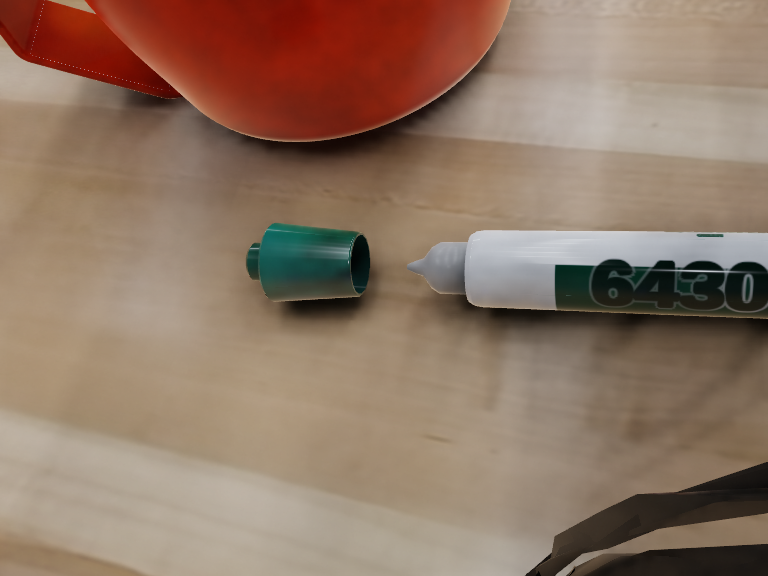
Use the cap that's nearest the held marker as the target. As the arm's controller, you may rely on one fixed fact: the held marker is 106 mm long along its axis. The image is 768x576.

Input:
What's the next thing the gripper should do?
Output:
It's lined up and straight, so guide it straight in.
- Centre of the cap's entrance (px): (360, 264)
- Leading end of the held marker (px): (407, 266)
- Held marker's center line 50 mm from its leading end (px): (631, 272)
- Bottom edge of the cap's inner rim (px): (359, 294)
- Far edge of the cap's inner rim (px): (369, 264)
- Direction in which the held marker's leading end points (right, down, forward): [-0.96, -0.03, 0.29]
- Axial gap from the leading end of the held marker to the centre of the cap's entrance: 11.6 mm
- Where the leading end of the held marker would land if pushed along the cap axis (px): (360, 265)
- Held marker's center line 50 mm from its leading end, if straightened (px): (631, 272)
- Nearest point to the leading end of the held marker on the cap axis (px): (408, 265)
